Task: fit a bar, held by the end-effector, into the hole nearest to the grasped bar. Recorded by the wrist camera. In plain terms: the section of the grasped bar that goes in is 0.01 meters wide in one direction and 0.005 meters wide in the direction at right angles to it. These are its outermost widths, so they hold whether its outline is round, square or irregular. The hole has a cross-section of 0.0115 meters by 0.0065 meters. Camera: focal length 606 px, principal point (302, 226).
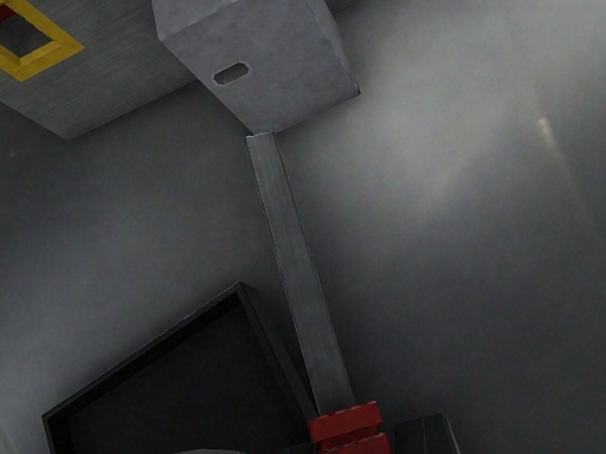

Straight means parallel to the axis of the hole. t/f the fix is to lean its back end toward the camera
true
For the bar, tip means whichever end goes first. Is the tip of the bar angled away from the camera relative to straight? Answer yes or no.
no
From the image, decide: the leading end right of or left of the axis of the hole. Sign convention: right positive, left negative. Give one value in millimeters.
4
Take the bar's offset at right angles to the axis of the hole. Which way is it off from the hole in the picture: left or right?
Right
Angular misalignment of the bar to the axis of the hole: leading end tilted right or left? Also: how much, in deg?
2° left
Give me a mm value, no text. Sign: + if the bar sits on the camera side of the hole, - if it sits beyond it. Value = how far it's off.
-3
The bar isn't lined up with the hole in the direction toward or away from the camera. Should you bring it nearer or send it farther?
Nearer
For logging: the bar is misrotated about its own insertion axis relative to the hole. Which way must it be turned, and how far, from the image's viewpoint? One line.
counterclockwise 23 degrees
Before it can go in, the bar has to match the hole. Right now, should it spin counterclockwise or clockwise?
counterclockwise
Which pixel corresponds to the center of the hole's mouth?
(231, 74)
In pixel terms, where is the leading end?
(258, 135)
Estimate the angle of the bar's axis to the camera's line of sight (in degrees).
63
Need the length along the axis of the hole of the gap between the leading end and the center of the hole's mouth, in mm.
24
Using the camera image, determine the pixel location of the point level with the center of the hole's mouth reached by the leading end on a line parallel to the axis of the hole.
(244, 76)
